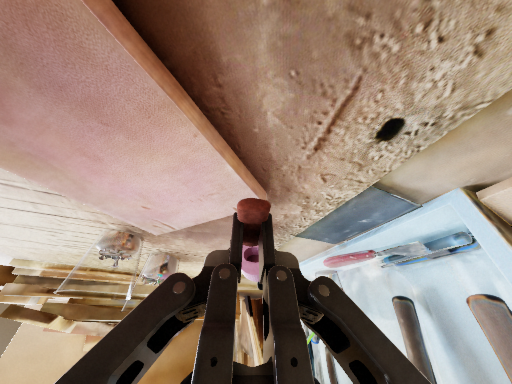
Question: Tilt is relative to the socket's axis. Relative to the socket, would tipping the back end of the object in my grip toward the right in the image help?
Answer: No

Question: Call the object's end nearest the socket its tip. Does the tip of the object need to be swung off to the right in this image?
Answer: Yes.

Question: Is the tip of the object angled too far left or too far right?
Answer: Too far left

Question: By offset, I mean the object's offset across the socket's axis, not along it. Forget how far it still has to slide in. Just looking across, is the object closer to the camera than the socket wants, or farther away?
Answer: closer

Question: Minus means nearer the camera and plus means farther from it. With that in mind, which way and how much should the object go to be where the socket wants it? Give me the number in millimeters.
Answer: +8 mm

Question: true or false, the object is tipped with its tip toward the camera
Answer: true

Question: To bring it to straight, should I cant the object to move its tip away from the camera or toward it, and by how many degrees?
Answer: Tip away from the camera, 6°

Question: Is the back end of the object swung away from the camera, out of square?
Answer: Yes
